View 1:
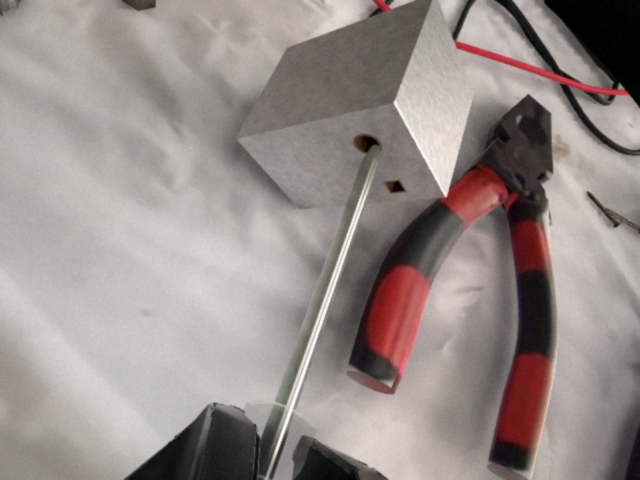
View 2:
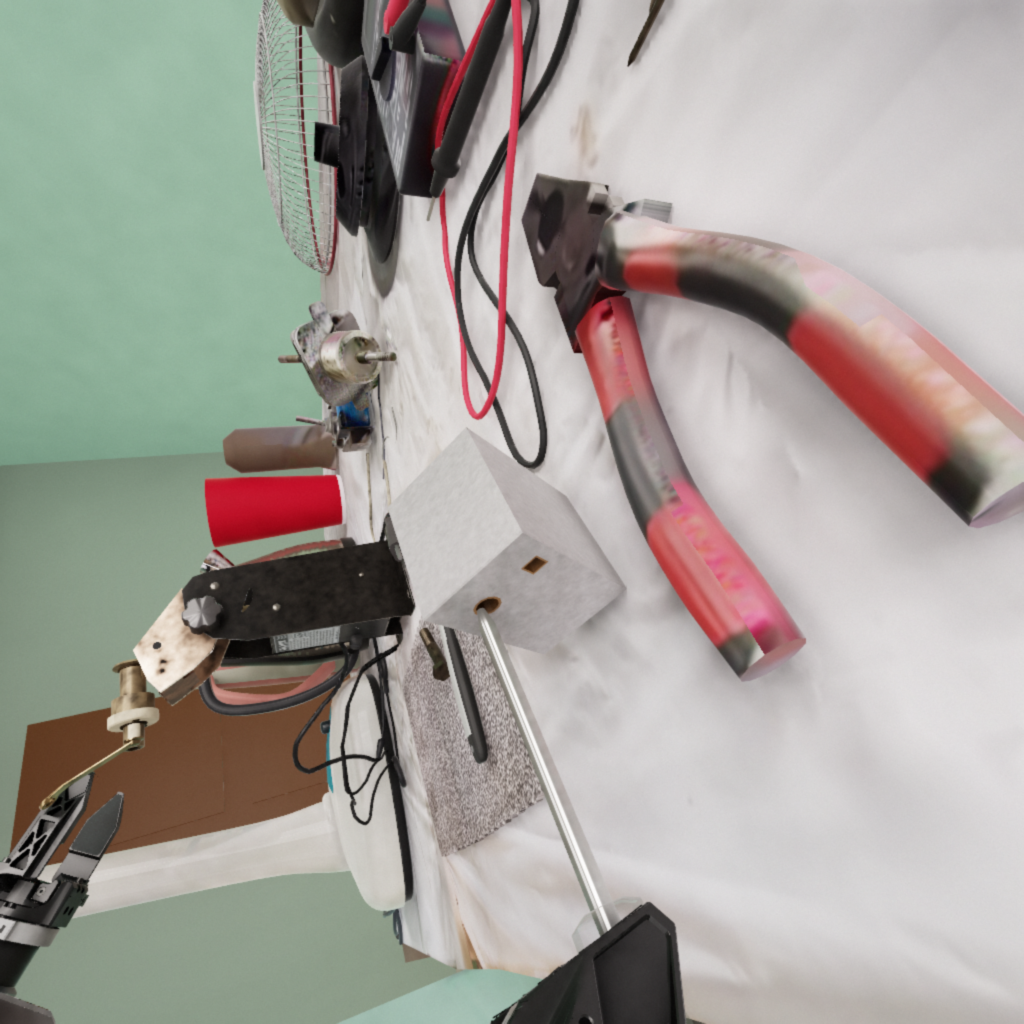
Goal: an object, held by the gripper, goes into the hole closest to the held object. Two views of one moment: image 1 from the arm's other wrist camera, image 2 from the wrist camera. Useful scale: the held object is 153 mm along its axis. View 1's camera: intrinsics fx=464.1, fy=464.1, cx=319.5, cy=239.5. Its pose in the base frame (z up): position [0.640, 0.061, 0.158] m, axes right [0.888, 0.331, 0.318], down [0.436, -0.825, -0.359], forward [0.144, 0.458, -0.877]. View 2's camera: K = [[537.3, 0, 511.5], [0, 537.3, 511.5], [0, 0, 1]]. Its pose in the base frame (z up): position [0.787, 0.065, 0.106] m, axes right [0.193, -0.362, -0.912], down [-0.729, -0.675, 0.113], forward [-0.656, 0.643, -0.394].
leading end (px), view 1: (375, 147)
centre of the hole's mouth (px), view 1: (367, 144)
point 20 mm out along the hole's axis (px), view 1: (346, 197)
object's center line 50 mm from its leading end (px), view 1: (321, 302)
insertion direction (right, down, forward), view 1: [0.33, -0.83, 0.46]
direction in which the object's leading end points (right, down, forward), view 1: [0.31, -0.83, 0.46]
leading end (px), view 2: (480, 610)
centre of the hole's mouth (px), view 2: (487, 606)
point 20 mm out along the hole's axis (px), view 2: (511, 663)
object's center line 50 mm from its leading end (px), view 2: (550, 781)
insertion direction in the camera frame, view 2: [-0.36, -0.67, 0.64]
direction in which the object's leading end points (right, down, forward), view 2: [-0.36, -0.66, 0.66]
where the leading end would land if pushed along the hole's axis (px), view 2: (478, 603)
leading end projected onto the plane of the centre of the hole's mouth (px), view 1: (378, 141)

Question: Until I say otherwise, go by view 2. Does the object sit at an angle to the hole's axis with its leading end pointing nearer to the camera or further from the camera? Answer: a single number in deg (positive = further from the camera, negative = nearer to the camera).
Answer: 1

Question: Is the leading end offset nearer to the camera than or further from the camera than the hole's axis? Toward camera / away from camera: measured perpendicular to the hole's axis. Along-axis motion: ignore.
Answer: nearer

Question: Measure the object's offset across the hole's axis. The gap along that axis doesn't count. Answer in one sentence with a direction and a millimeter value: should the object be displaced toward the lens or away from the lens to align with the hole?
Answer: It should be displaced 3.1 mm away from the lens.

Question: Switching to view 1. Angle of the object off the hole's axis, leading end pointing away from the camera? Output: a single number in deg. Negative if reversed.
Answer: 0

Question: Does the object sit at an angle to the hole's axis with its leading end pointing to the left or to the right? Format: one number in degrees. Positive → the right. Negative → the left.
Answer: -1
